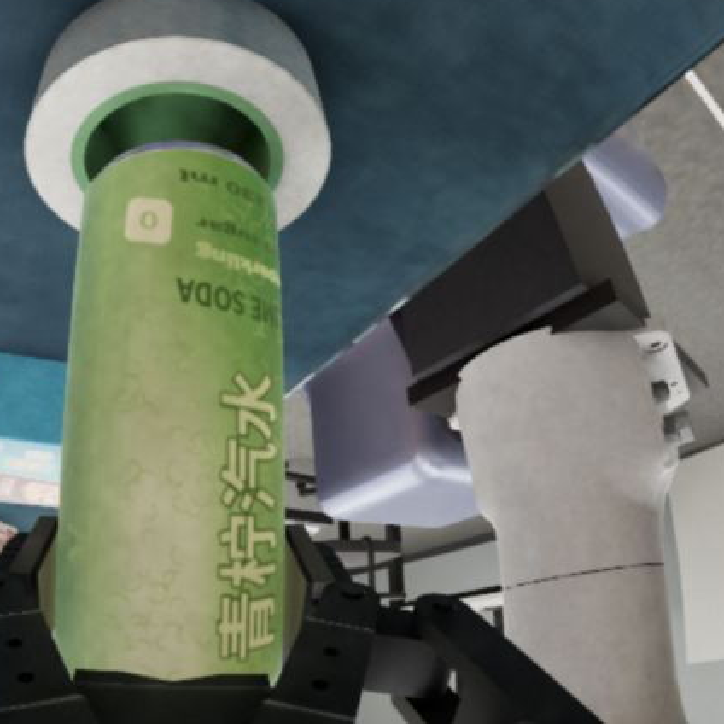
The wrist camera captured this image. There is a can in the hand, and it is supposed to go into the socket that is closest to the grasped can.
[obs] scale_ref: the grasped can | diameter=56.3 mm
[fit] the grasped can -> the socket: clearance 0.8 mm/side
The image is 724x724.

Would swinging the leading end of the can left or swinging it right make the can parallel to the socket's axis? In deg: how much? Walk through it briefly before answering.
Leading end at [179, 191]
50 mm back along its center line: [176, 345]
If it were straight, that would be at [177, 332]
The difference has a component of 1.5 px left
At about 3.86 px/mm, that's 1.5 / 3.86 = 0.4 mm
Its tail end leans asin(0.4 / 50) = 0° that way
=> 0°

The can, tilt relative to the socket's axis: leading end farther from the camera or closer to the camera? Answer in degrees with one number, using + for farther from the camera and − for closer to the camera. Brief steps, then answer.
If it were straight, the can would be seen about 45° from end-on
It's seen about 54° from end-on
Its tail end leans 54 - 45 = 9° farther from the camera, so its leading end points closer to the camera
=> -9

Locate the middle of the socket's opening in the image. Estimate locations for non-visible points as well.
[177, 165]

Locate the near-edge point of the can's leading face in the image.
[180, 138]

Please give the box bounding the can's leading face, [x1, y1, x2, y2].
[95, 138, 264, 234]

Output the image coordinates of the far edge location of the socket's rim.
[176, 225]

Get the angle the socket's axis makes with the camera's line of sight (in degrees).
43°

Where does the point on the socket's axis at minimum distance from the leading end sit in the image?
[176, 193]

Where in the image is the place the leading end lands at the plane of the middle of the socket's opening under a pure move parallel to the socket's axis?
[180, 164]
